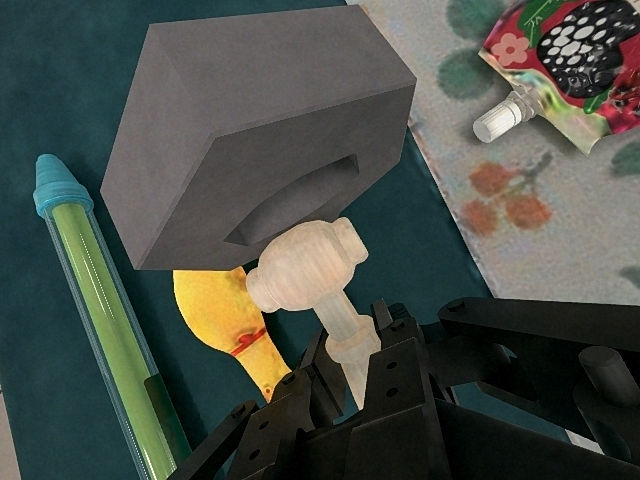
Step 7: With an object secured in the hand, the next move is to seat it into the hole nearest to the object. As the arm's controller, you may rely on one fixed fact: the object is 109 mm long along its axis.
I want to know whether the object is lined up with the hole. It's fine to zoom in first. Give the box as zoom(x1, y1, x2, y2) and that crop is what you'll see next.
zoom(50, 100, 430, 480)
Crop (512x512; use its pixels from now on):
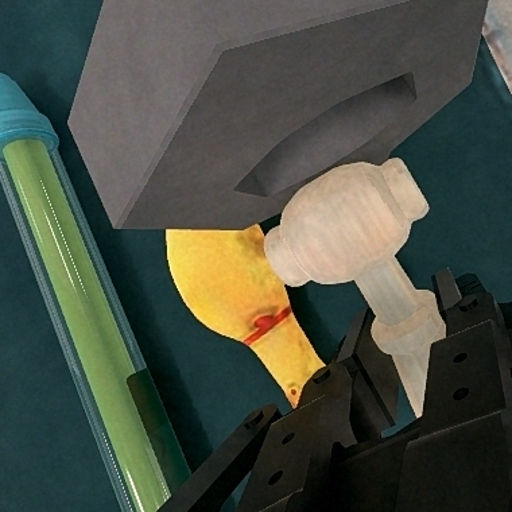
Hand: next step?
Swing the object's tail end 21° towards the camera, pivoting on its leading end. Move the object 7.9 mm right and 12.8 mm towards the camera. Then guide it straight in.
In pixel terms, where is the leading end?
[318, 177]
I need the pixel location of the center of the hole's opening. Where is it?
[330, 141]
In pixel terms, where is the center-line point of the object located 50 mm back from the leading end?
[403, 314]
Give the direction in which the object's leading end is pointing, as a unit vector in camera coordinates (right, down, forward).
[-0.51, -0.84, -0.17]
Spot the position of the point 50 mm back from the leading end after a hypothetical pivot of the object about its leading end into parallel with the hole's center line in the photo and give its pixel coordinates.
[410, 336]
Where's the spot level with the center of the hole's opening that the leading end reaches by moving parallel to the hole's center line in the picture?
[313, 169]
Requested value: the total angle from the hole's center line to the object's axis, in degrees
21°
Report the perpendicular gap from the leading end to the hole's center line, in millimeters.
15.1 mm
